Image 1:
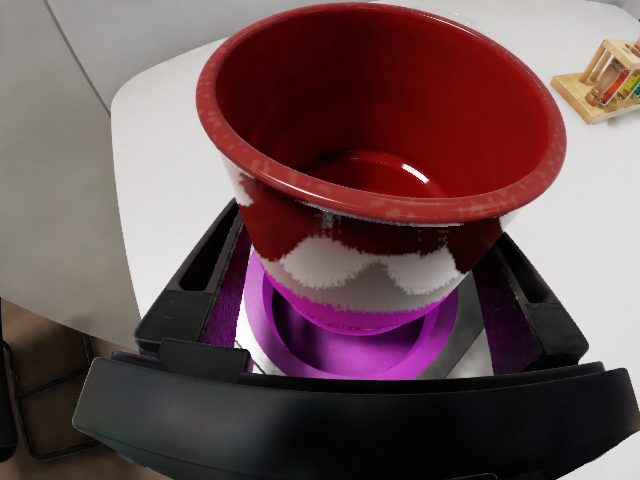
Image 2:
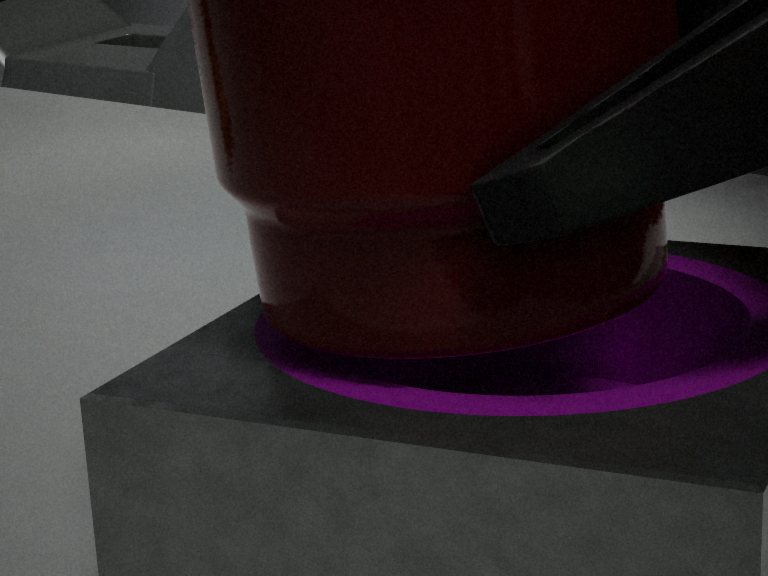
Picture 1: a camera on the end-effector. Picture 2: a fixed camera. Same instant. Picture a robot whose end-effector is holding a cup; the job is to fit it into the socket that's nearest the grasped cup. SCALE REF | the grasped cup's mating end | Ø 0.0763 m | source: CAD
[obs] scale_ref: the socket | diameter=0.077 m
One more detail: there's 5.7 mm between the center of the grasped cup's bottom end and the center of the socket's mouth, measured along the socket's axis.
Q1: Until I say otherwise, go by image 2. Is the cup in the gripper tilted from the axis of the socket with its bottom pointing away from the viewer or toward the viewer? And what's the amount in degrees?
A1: away, 1°
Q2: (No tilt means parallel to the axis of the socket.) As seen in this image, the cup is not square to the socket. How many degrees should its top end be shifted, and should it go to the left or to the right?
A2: 5 degrees, to the right
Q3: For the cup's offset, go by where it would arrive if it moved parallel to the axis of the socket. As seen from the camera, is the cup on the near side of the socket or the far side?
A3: near
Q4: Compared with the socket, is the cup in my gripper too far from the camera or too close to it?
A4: It's too close to the camera.
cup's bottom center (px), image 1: [357, 256]
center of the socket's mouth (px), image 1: [353, 283]
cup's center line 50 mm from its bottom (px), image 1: [371, 175]
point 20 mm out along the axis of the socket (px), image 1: [356, 266]
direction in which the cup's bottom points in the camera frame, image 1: [0.01, 0.51, 0.86]
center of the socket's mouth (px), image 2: [523, 315]
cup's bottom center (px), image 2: [464, 289]
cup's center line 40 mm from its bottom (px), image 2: [437, 57]
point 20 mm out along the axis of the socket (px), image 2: [521, 203]
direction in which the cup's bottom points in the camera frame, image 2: [0.12, 0.95, 0.29]
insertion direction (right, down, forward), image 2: [0.04, 0.96, 0.29]
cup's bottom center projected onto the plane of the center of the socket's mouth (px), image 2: [465, 321]
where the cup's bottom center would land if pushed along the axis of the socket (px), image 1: [356, 261]
